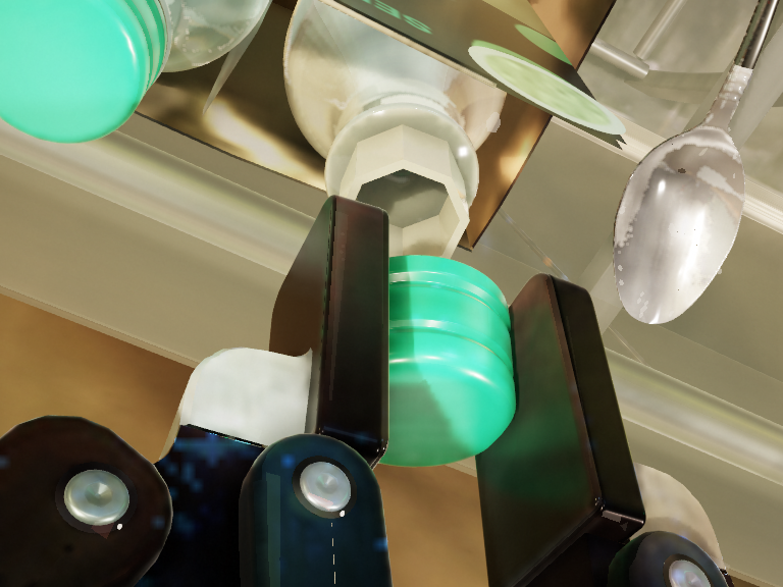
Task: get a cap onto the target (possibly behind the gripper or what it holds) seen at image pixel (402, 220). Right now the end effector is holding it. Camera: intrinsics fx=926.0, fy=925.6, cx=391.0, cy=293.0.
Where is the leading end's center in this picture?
[414, 314]

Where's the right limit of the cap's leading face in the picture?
[508, 314]

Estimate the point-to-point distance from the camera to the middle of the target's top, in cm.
14.3 cm

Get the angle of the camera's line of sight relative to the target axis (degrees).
28°

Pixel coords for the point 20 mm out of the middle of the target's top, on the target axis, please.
[404, 289]

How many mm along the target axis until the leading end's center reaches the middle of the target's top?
22 mm

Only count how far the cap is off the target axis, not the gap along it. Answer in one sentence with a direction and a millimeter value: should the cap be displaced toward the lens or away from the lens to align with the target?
It should be displaced 3 mm toward the lens.

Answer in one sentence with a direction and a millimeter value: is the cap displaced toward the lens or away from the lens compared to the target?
It is displaced 3 mm away from the lens.

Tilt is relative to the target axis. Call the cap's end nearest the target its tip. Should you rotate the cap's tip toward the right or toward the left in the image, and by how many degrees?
Toward the left, 3°

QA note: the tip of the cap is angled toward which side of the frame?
Right

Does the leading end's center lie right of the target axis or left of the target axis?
right

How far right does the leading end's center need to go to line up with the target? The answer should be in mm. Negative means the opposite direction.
-1

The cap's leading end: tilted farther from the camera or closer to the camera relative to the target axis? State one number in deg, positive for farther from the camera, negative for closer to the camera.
-17

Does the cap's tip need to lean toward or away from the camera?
It needs to lean away from the camera.

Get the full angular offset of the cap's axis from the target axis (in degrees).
17°
